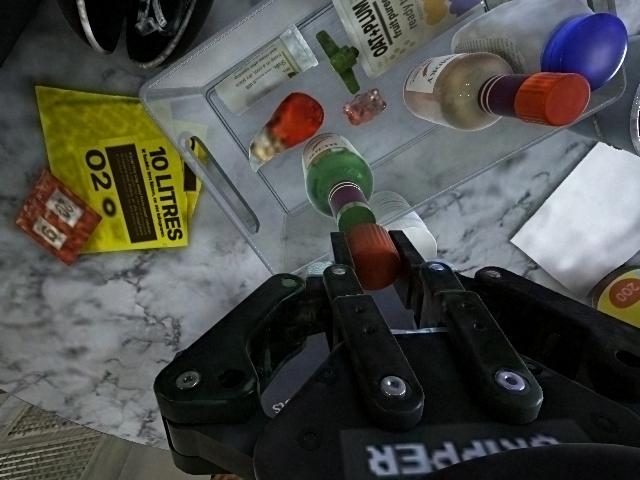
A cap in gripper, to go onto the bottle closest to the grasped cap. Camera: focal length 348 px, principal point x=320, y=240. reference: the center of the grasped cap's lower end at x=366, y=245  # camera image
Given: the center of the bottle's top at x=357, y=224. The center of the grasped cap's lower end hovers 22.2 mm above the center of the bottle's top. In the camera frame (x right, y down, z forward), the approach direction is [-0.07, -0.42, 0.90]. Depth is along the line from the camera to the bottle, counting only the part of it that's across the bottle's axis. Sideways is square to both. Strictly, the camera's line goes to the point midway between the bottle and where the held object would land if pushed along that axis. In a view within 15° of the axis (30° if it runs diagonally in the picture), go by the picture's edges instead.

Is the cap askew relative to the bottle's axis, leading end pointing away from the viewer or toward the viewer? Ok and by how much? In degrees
Toward, 3 deg
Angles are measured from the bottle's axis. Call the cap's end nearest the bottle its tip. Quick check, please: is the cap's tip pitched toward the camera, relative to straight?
Yes
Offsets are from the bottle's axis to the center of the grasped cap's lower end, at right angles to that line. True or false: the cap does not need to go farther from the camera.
True
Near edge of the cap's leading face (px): x=357, y=225
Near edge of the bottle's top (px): x=349, y=207
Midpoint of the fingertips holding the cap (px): x=364, y=250
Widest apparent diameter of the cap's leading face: 50 px
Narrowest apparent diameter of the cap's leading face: 42 px
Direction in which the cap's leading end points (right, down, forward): [-0.06, -0.47, 0.88]
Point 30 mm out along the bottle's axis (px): x=367, y=248
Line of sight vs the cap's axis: 31 deg
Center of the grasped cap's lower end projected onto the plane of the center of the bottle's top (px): x=358, y=227
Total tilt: 3 deg
